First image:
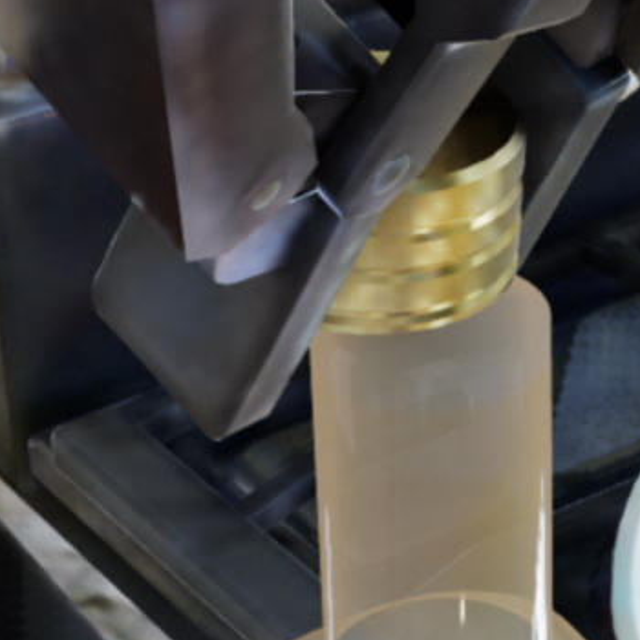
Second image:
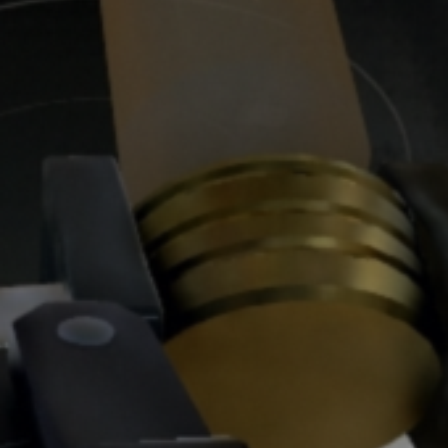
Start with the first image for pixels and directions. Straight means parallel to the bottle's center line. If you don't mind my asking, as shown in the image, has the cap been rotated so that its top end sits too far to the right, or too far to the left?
Its top end sits 4° too far to the right.
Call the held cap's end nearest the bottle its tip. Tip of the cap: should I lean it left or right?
Right.
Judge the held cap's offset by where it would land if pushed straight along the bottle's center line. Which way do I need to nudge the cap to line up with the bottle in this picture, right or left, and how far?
Right, 6.3 mm
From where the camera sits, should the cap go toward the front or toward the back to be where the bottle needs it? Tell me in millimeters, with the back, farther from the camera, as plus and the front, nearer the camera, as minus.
-3.5 mm
